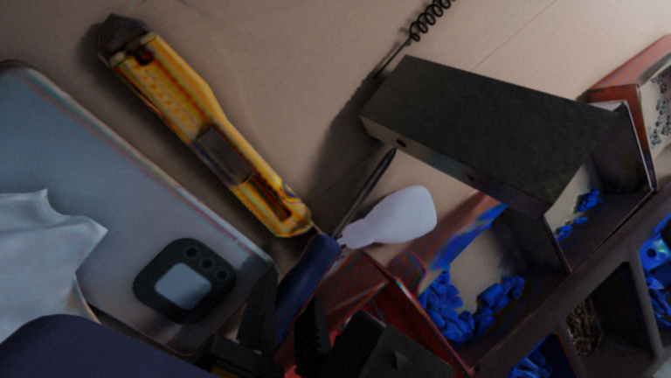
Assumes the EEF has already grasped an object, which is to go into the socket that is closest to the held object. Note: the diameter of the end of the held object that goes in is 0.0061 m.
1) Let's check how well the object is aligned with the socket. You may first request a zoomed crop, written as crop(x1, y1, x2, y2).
crop(330, 110, 430, 210)
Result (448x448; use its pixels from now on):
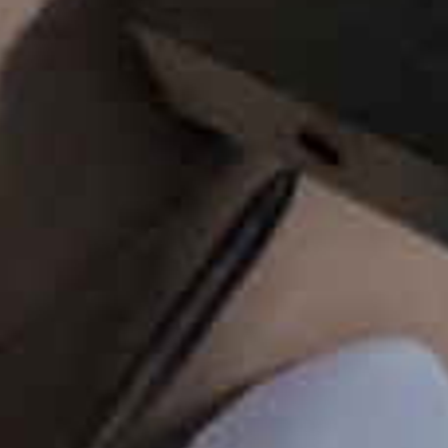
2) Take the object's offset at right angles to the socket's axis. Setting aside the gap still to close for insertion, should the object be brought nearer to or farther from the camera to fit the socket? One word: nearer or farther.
nearer
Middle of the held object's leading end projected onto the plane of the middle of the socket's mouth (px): (307, 149)
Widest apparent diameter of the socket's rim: 56 px
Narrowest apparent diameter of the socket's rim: 19 px
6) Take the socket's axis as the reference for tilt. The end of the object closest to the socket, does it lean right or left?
It leans left.
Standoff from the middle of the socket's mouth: 2 mm
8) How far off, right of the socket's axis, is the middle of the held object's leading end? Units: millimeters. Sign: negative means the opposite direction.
-1
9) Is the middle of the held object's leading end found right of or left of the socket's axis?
Left
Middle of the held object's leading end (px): (297, 163)
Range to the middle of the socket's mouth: 16.6 cm
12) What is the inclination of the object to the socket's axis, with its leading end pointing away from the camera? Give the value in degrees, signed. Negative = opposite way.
7
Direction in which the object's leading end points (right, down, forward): [0.58, -0.79, 0.19]
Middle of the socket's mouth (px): (319, 148)
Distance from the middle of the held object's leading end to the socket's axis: 3 mm
